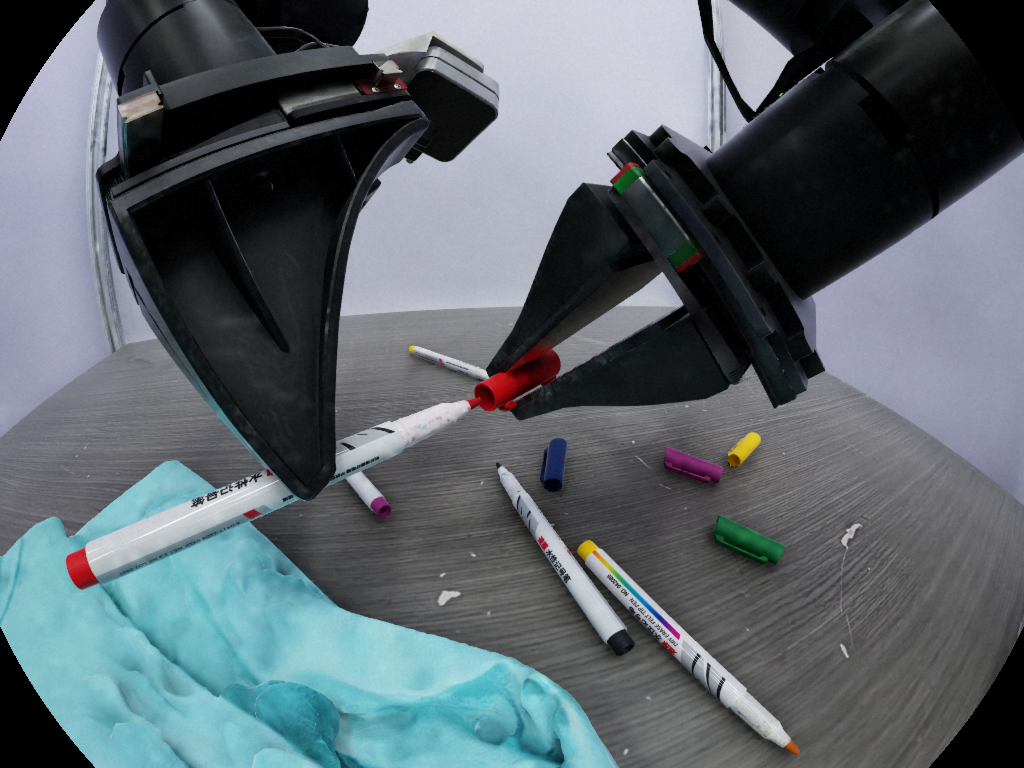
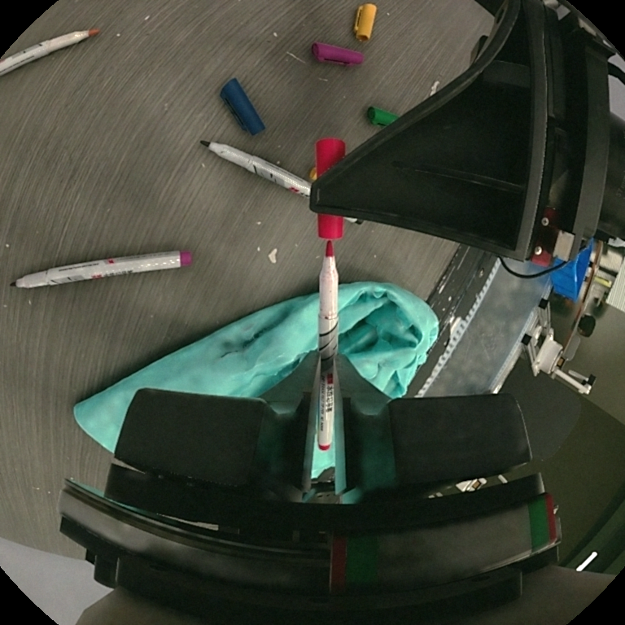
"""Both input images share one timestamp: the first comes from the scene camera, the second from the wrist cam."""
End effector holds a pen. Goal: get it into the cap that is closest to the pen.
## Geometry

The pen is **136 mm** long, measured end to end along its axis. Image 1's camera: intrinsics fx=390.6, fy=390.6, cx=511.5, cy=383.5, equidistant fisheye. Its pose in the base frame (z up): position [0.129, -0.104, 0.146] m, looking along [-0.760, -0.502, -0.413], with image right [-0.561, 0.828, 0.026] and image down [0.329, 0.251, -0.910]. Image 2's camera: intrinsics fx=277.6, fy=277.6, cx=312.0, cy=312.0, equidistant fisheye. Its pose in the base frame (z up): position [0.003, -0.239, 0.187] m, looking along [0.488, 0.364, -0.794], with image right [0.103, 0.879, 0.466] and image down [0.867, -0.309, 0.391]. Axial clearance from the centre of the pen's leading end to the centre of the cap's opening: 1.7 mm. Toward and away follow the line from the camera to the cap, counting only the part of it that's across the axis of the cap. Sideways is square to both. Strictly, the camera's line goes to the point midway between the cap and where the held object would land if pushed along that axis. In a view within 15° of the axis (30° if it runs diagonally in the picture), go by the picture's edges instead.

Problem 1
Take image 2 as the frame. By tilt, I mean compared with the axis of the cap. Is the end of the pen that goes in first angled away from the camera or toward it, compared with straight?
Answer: away
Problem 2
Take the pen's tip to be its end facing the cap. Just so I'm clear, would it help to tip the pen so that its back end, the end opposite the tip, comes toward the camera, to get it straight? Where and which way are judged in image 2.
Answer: No
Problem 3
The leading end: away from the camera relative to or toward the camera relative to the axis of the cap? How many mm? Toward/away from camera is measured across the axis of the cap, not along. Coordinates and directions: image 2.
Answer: Away, 0.2 mm
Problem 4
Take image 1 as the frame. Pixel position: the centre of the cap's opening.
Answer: (484, 397)
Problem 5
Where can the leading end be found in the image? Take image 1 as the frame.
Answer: (481, 399)
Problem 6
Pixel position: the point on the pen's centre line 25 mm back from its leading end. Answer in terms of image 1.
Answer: (423, 424)
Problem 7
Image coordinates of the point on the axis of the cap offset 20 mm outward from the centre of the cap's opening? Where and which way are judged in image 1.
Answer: (442, 420)
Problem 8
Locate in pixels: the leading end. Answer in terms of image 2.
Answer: (329, 240)
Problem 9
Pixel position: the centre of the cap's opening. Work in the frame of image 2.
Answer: (330, 236)
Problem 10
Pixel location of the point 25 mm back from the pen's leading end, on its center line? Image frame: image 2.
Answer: (328, 293)
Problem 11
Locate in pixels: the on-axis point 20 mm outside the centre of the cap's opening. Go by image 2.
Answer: (329, 279)
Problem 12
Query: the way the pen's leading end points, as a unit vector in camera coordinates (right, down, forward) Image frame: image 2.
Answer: [0.00, -0.91, -0.42]
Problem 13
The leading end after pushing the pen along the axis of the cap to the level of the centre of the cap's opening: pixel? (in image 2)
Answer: (329, 236)
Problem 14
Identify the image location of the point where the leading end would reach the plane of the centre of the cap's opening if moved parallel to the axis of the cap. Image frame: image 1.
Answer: (484, 398)
